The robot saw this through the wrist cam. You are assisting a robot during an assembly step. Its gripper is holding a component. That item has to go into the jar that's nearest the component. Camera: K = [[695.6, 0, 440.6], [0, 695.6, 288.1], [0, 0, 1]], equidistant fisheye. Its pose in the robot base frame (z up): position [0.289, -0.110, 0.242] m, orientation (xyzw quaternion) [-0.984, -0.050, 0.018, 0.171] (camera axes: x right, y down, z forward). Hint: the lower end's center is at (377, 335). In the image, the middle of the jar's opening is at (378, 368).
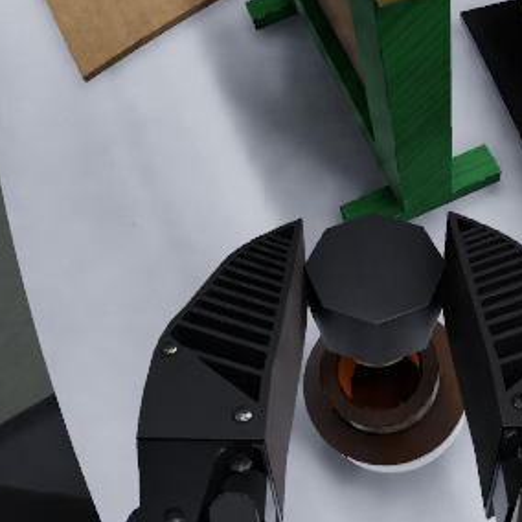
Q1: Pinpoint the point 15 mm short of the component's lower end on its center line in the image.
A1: (375, 301)
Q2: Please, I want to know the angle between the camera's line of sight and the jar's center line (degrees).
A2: 15
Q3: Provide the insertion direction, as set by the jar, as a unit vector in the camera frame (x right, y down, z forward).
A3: [0.02, 0.34, 0.94]
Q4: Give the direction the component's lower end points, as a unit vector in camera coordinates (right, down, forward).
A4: [-0.06, 0.60, 0.80]
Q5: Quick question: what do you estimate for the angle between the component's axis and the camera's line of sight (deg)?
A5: 33
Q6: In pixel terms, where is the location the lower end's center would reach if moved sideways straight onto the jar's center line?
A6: (370, 350)
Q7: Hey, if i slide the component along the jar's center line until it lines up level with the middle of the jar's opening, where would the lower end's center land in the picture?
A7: (384, 354)
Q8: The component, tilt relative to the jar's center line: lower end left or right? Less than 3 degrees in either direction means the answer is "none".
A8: Left
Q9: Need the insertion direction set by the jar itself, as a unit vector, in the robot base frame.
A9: [0.00, 0.00, -1.00]
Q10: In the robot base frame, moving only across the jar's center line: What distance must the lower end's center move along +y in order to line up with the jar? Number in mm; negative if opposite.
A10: -4.2
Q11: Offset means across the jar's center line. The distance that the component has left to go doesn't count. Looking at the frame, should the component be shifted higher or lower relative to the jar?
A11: Lower
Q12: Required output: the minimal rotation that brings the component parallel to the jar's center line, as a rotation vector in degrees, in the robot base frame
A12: [18, -2, 0]
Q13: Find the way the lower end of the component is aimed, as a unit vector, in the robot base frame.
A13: [-0.04, -0.30, -0.95]
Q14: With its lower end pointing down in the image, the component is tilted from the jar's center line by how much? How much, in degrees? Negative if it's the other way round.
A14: 17
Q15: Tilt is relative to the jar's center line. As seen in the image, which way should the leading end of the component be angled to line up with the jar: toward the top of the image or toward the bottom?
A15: top
